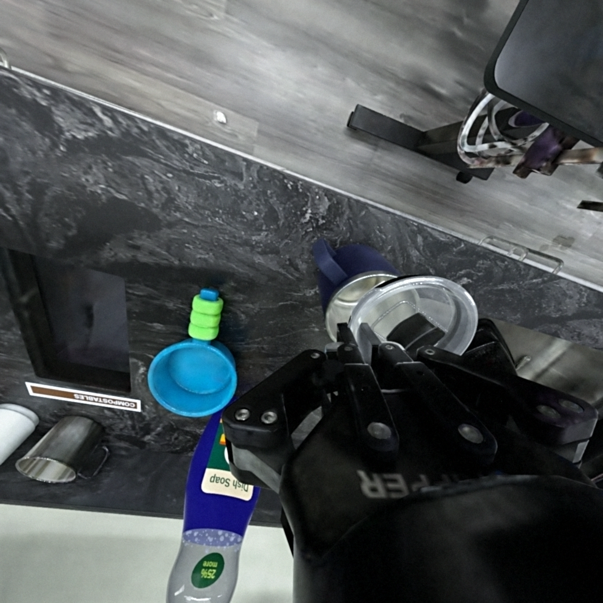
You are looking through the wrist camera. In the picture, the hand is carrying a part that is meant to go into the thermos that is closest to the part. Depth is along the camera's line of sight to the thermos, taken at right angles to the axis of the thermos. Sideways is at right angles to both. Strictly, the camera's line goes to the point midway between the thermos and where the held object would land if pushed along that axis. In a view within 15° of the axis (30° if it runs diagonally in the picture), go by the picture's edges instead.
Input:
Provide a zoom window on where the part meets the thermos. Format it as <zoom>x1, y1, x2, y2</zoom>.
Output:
<zoom>270, 170, 470, 370</zoom>
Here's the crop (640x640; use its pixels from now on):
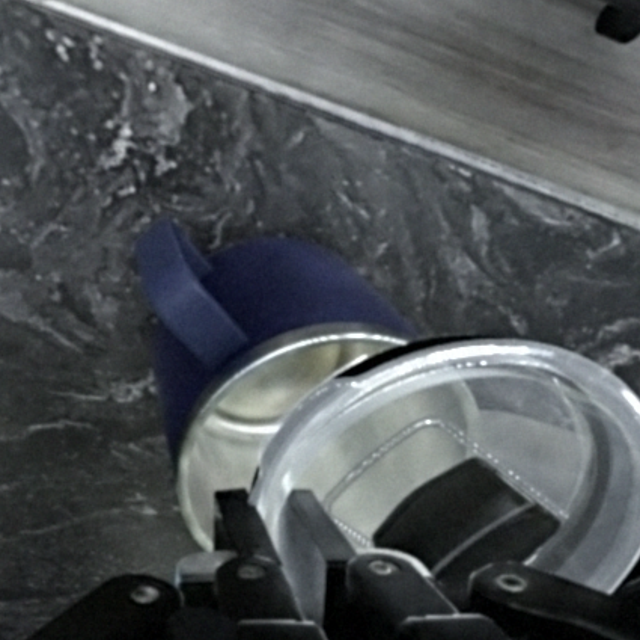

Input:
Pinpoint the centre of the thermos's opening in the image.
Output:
(328, 474)

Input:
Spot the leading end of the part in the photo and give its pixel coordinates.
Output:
(412, 484)

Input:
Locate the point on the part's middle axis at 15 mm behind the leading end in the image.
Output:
(438, 521)

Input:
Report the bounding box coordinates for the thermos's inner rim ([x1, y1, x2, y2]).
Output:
[187, 343, 472, 581]

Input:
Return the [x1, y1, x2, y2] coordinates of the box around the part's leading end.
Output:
[250, 333, 581, 607]

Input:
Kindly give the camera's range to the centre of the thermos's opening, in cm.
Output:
22.7 cm

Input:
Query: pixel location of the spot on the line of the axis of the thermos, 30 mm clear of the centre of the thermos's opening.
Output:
(362, 539)

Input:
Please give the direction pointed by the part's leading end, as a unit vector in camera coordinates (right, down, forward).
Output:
[-0.01, -0.47, 0.88]

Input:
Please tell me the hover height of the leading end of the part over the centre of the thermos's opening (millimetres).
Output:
33

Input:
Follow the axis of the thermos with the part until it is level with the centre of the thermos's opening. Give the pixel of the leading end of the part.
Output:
(367, 417)

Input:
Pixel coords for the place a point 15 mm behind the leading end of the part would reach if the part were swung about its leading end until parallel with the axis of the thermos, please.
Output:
(439, 522)

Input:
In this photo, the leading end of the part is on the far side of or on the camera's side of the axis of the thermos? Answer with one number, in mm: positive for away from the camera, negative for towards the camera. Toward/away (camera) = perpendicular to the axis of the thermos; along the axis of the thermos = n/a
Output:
-12

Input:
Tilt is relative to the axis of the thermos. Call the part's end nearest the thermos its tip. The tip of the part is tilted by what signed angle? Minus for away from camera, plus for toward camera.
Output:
-2°
